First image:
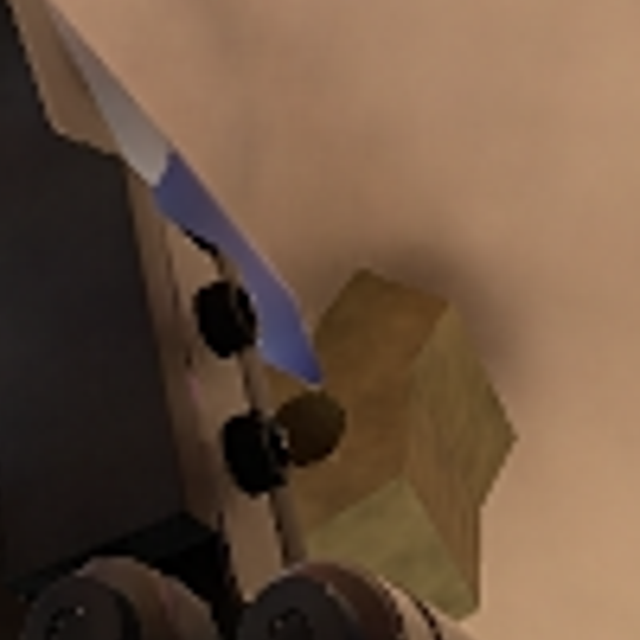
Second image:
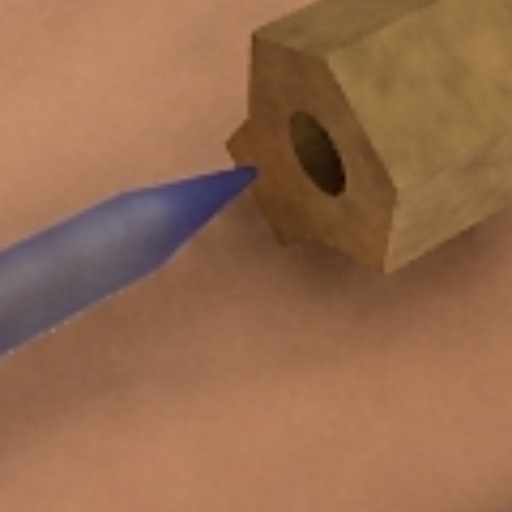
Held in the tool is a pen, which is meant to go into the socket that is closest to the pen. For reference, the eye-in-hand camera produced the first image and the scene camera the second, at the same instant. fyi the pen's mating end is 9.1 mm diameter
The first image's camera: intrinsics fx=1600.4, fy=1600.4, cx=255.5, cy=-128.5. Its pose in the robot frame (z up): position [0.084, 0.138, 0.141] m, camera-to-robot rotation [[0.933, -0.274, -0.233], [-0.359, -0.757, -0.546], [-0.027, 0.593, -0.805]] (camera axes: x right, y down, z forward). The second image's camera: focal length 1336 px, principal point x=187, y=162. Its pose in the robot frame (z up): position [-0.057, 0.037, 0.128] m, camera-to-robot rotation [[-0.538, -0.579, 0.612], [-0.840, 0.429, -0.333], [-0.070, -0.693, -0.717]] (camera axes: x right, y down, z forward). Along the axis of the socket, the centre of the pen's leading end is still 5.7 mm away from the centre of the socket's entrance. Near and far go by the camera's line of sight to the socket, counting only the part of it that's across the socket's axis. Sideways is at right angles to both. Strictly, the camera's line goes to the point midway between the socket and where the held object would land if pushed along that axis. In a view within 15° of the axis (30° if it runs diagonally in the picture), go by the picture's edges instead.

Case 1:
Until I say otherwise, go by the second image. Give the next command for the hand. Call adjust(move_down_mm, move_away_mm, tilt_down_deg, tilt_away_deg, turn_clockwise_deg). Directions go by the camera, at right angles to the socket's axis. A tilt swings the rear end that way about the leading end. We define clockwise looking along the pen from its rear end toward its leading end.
adjust(1.5, -4.0, 0, 8, 0)
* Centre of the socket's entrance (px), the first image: x=306, y=429
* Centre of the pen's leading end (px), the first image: x=318, y=380
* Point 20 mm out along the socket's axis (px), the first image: x=247, y=331
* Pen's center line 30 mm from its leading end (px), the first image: x=205, y=252
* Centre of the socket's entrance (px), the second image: x=316, y=153
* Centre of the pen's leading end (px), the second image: x=254, y=170
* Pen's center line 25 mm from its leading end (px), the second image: x=65, y=269
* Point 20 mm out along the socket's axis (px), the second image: x=160, y=235
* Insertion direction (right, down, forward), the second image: [0.84, -0.43, 0.33]
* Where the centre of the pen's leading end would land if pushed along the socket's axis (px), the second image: x=296, y=148
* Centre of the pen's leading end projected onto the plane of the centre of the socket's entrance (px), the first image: x=333, y=407
